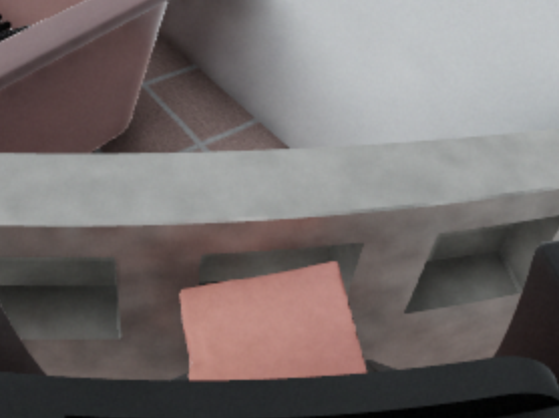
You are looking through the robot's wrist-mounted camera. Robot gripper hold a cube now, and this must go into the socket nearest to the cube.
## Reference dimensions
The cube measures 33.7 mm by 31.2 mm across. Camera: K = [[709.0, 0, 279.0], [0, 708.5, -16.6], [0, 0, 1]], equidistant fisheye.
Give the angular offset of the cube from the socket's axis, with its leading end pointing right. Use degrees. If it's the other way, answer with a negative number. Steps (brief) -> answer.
Leading end at (265, 306)
10 mm back along its center line: (272, 345)
If it were straight, that would be at (273, 343)
The difference has a component of 0.8 px left
At about 4.62 px/mm, that's 0.8 / 4.62 = 0.2 mm
Its tail end leans asin(0.2 / 10) = 1° that way, so its leading end points right
Final answer: 1
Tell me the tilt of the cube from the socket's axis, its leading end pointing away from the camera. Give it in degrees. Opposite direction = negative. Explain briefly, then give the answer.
Leading end at (265, 306)
10 mm back along its center line: (272, 345)
If it were straight, that would be at (273, 343)
The difference has a component of 1.8 px away from the camera
At about 2.17 px/mm, that's 1.8 / 2.17 = 0.8 mm
Its tail end leans asin(0.8 / 10) = 5° that way, so its leading end points toward the camera
Final answer: -5
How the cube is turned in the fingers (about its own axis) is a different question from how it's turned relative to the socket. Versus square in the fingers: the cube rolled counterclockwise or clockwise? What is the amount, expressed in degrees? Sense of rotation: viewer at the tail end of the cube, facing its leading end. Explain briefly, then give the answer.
Across its leading end, its midline runs from (191, 319) to (338, 292)
Square in the fingers, that would run from (191, 317) to (338, 293)
So it's rolled about 3° counterclockwise
Final answer: 3° counterclockwise
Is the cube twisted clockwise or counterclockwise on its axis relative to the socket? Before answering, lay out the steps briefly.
Across its leading end, its midline runs from (191, 319) to (338, 292)
Matched to the socket, that would run from (190, 311) to (337, 299)
So it's rolled about 13° counterclockwise
Final answer: counterclockwise
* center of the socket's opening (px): (275, 292)
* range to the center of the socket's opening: 16.7 cm
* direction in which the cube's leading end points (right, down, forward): [-0.17, -0.58, 0.80]
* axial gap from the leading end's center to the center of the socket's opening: 3.3 mm
